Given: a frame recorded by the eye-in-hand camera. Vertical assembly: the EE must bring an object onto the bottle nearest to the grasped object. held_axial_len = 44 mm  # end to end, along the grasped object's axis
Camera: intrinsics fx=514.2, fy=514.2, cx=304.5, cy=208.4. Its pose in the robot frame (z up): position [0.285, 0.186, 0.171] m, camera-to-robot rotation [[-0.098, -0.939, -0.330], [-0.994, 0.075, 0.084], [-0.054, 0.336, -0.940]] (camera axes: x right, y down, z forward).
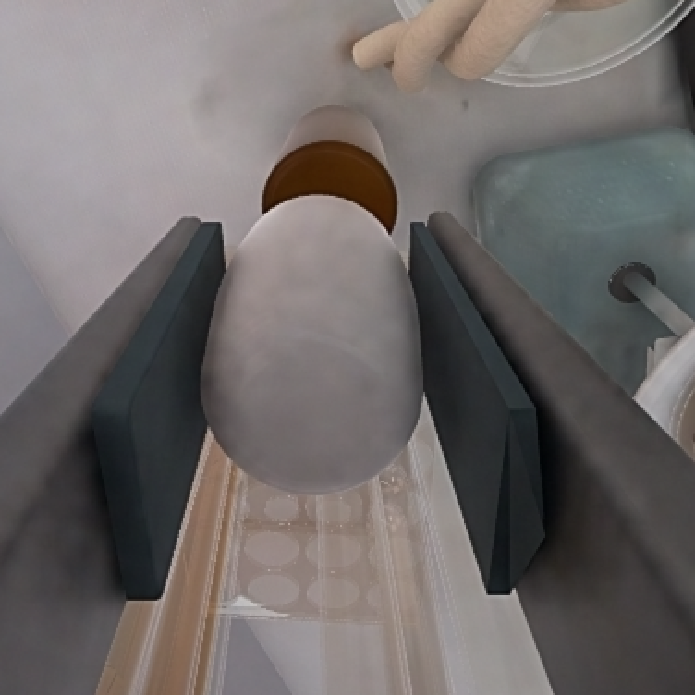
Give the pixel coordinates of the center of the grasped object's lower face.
(318, 273)

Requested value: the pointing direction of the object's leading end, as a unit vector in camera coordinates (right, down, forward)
[0.05, -0.20, 0.98]

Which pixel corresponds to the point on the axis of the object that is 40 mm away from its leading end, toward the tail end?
(310, 393)

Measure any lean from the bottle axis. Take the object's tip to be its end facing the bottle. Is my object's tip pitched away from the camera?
Yes.

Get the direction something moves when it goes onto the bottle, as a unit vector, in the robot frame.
[0.00, 0.00, -1.00]

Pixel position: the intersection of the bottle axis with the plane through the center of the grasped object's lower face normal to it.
(329, 259)

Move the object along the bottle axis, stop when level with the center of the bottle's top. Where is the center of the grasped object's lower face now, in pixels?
(321, 223)

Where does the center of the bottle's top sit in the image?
(330, 211)

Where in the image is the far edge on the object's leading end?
(315, 347)

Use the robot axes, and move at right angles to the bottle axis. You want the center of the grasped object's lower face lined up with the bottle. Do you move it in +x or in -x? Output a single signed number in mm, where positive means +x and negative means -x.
+2.7

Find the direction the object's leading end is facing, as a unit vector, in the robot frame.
[-0.14, 0.02, -0.99]

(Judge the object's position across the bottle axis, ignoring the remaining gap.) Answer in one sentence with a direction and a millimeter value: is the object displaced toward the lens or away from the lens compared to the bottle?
It is displaced 3.0 mm away from the lens.

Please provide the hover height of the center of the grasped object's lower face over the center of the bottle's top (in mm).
25.2 mm
